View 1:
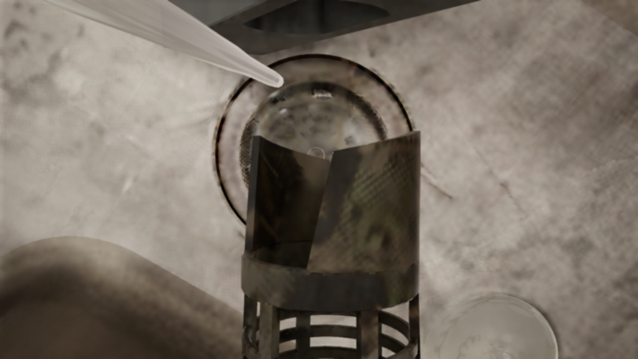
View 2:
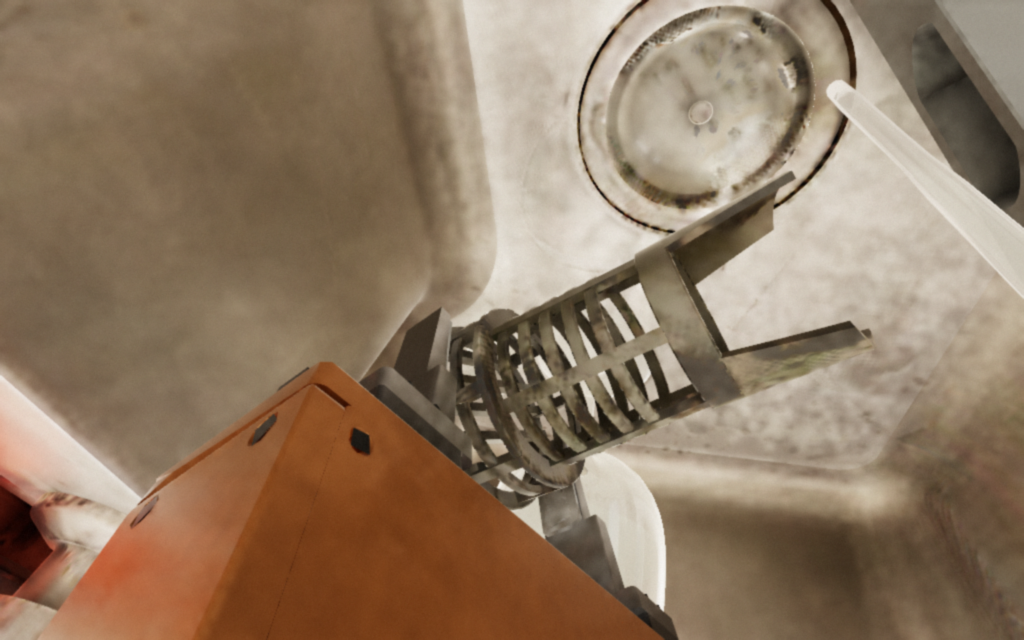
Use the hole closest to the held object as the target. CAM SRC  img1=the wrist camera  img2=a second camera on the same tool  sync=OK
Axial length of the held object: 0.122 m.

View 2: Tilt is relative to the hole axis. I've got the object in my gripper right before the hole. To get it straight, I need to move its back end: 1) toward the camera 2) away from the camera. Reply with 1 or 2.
2

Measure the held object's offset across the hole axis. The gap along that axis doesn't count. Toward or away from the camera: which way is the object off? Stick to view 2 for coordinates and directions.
Toward the camera

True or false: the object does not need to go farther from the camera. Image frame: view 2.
False

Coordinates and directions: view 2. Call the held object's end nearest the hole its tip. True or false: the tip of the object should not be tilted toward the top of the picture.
True
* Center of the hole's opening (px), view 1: (313, 20)
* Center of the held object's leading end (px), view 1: (330, 133)
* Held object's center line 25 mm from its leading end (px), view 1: (330, 216)
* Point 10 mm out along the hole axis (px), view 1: (314, 49)
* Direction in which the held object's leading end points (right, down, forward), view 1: [0.01, -1.00, 0.00]
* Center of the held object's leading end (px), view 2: (833, 255)
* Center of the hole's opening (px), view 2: (959, 119)
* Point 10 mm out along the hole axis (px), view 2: (913, 140)
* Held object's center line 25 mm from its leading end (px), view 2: (740, 298)
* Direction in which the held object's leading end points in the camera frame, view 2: [0.81, -0.44, -0.40]
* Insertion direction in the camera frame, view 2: [0.77, -0.35, -0.53]

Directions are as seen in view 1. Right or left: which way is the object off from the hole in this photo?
It's off to the right.

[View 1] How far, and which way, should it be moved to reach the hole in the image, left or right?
5.1 mm left
